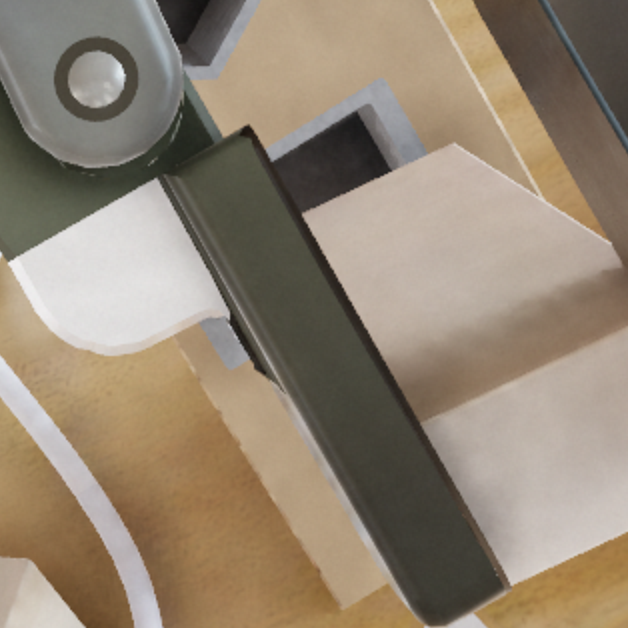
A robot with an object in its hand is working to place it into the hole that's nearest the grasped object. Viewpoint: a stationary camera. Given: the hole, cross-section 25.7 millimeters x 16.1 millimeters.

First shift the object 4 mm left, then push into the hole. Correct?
Not yet. Turn the object 7° counterclockwise, as seen from its rear end. Then make that move, and slide it straight in.
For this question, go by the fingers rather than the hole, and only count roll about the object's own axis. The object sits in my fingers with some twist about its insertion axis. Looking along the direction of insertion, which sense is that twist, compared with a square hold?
Clockwise
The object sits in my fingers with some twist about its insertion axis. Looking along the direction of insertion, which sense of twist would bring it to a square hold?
Counterclockwise
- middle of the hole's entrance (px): (305, 225)
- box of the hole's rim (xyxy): [167, 101, 441, 347]
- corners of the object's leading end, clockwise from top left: (240, 241), (454, 141), (508, 267), (297, 365)
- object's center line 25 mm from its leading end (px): (429, 306)
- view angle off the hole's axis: 17°
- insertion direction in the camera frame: [-0.10, -0.25, 0.96]
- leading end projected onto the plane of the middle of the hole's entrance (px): (345, 224)
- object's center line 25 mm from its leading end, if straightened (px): (434, 314)
